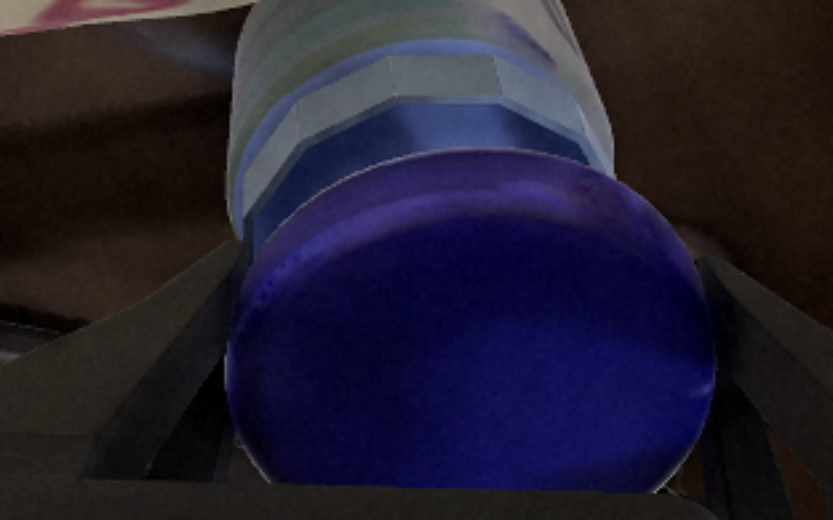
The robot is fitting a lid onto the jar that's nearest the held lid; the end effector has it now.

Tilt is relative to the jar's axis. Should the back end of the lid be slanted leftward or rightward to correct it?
It should be slanted rightward.
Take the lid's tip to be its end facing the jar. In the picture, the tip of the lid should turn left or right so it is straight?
left
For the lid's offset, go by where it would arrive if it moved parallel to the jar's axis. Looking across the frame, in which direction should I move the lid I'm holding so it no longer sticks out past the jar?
To the left.
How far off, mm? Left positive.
-3.6 mm
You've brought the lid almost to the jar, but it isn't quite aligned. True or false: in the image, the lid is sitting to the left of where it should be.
False
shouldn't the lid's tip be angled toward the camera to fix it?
yes
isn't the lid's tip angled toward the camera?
no
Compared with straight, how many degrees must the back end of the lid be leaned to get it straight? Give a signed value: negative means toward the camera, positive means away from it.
+2°
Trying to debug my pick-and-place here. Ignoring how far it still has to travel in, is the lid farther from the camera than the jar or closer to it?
Closer
